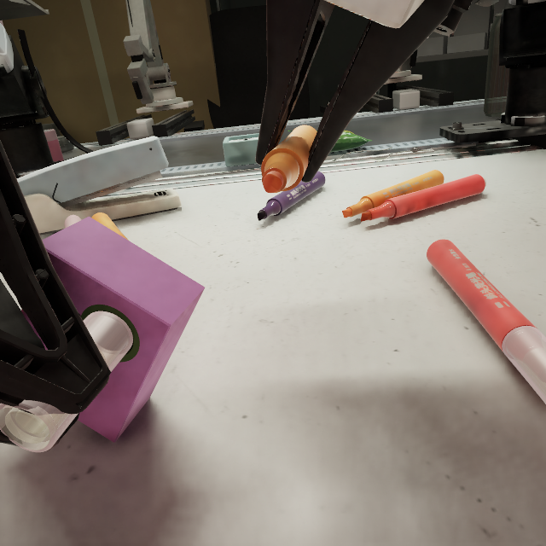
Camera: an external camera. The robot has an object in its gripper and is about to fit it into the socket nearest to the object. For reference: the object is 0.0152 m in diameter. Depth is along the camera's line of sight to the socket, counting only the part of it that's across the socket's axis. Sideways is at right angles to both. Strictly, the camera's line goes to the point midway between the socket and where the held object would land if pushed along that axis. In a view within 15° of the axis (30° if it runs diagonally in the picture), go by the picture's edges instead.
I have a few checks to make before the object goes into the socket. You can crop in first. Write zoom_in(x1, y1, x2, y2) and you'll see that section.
zoom_in(0, 230, 260, 490)
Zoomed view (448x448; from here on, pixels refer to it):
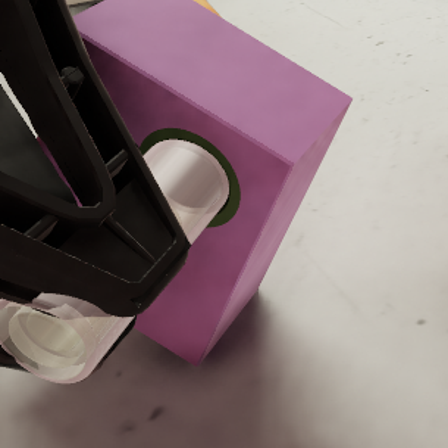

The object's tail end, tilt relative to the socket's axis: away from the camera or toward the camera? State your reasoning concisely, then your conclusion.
If it were straight, the object would be seen about 49° from end-on
It's seen about 47° from end-on
Its tail end leans 49 - 47 = 2° toward the camera, so its leading end points away from the camera
=> toward

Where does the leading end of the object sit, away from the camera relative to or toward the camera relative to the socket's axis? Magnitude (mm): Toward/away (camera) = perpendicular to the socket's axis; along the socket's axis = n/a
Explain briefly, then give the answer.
Leading end at (187, 177), socket at (188, 179)
Gap along the axis ≈ 3.5 mm
Pushed straight in, it lands at (199, 166)
Its miss has a component of 16.9 px toward the camera
Scale that way ≈ 4.06 px/mm
Offset = 16.9 / 4.06 = 4.2 mm
=> 4.2 mm toward

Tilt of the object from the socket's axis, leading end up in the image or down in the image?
up

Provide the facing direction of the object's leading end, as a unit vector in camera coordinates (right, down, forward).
[0.20, -0.47, 0.86]

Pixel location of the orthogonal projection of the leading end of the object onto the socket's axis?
(176, 190)

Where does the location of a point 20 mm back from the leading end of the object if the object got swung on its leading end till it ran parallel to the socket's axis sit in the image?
(107, 250)
